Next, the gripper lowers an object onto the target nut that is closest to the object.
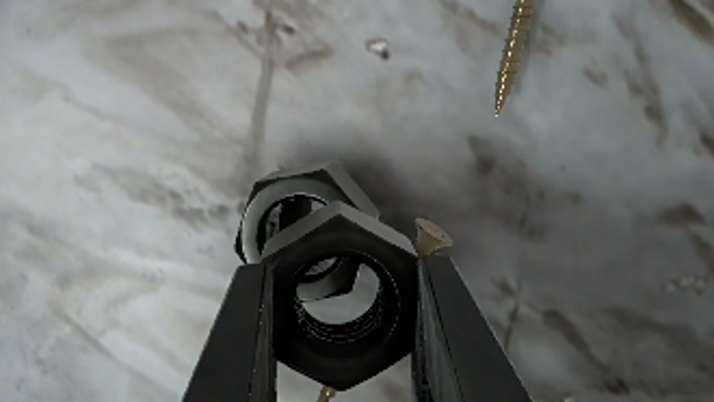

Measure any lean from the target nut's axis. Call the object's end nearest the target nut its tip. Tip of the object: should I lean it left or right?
Right.
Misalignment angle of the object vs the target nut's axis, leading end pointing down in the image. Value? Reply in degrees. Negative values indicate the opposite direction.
0
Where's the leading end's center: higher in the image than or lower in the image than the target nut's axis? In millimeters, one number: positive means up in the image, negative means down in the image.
-3.1
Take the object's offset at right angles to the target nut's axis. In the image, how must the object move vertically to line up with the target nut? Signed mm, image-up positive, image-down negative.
+3.1 mm
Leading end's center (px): [337, 279]
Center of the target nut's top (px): [300, 239]
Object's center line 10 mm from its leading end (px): [339, 302]
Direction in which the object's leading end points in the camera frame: [-0.02, -0.08, 1.00]
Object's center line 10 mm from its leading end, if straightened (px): [326, 301]
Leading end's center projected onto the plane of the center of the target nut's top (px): [346, 260]
